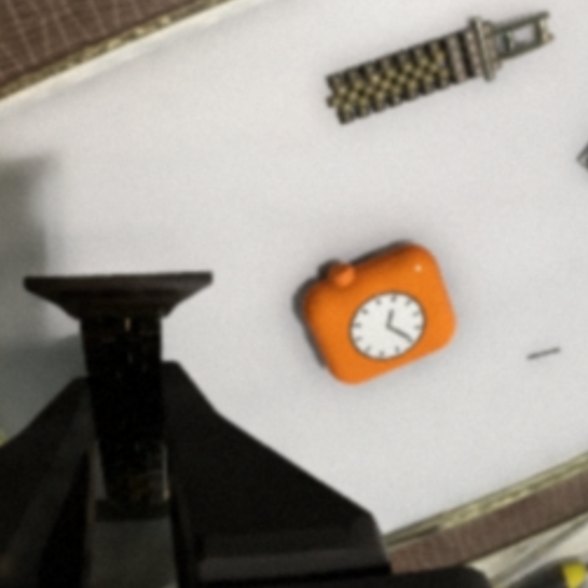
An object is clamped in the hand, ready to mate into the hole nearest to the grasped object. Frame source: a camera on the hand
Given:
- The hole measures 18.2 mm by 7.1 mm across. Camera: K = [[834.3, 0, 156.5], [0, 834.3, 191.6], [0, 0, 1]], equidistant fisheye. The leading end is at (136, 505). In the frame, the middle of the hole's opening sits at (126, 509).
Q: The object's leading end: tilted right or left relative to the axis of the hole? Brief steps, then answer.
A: Leading end at (136, 505)
50 mm back along its center line: (118, 301)
If it were straight, that would be at (110, 301)
The difference has a component of 8.1 px right
At about 5.67 px/mm, that's 8.1 / 5.67 = 1.4 mm
Its tail end leans asin(1.4 / 50) = 2° that way, so its leading end points left
Answer: Left

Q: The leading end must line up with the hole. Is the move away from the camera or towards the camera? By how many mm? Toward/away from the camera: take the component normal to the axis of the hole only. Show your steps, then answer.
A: Leading end at (136, 505), hole at (126, 509)
Gap along the axis ≈ 3.2 mm
Pushed straight in, it lands at (137, 515)
Its miss has a component of 7.4 px towards the camera
Scale that way ≈ 3.24 px/mm
Offset = 7.4 / 3.24 = 2.3 mm
Answer: 2.3 mm away
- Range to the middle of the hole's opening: 18.2 cm
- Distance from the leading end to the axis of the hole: 3.2 mm
